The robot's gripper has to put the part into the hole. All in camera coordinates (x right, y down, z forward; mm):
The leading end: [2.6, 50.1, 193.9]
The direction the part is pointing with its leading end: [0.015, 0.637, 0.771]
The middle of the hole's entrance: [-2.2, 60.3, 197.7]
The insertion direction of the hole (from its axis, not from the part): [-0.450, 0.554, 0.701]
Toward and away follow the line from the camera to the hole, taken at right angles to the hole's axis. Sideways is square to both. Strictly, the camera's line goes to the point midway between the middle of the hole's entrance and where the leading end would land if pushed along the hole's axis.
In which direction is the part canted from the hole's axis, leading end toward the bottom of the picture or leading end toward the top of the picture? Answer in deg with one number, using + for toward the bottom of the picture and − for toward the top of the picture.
19
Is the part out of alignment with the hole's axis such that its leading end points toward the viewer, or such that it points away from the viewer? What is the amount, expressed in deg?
away, 20°
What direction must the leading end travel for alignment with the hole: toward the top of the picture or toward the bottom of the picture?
down
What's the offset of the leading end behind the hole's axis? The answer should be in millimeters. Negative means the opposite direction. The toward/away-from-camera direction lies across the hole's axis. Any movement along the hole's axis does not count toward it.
4
